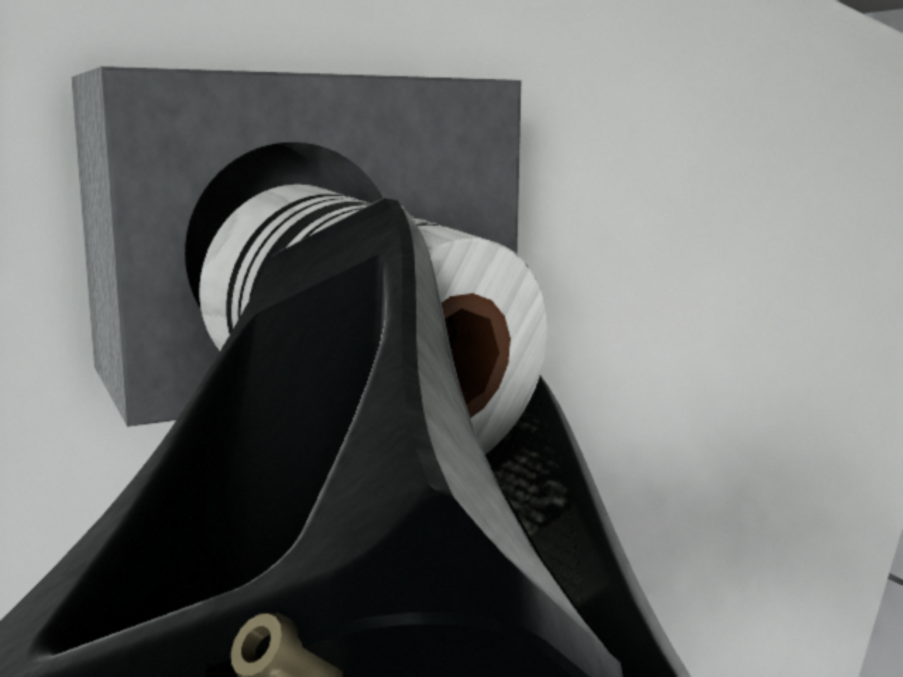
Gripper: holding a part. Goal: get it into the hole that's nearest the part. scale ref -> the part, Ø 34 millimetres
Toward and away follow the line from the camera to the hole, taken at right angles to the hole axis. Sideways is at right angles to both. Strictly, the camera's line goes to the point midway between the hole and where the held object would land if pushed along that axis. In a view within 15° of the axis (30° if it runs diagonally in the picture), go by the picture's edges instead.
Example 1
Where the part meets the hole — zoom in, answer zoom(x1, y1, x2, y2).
zoom(0, 80, 500, 580)
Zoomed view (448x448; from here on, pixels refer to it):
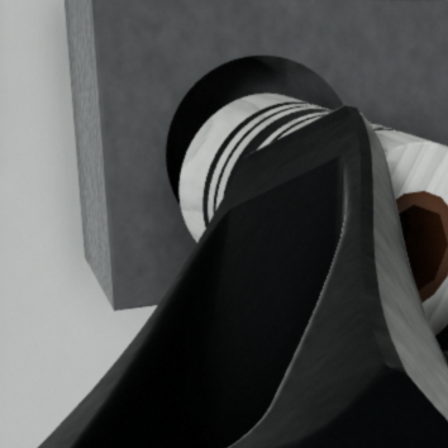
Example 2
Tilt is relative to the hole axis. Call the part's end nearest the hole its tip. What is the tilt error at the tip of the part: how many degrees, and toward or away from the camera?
13° toward the camera
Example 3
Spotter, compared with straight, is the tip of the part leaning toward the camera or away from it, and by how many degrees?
Toward the camera, 13°
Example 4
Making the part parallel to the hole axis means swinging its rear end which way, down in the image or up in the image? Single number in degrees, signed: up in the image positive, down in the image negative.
0
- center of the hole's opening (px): [265, 154]
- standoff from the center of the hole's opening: 5.0 mm
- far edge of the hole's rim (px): [345, 191]
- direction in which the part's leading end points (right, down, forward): [-0.62, -0.28, 0.74]
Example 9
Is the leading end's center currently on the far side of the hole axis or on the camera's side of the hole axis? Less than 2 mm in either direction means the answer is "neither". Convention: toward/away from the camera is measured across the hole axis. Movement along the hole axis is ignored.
neither
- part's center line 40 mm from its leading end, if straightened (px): [343, 221]
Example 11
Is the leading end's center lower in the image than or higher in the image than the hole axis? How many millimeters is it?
lower, 5.0 mm
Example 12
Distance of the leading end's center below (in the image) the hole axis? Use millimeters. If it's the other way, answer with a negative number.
+5.0
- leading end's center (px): [262, 181]
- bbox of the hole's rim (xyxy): [166, 55, 354, 249]
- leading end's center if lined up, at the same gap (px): [273, 158]
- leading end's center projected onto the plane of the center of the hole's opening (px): [254, 177]
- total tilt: 13°
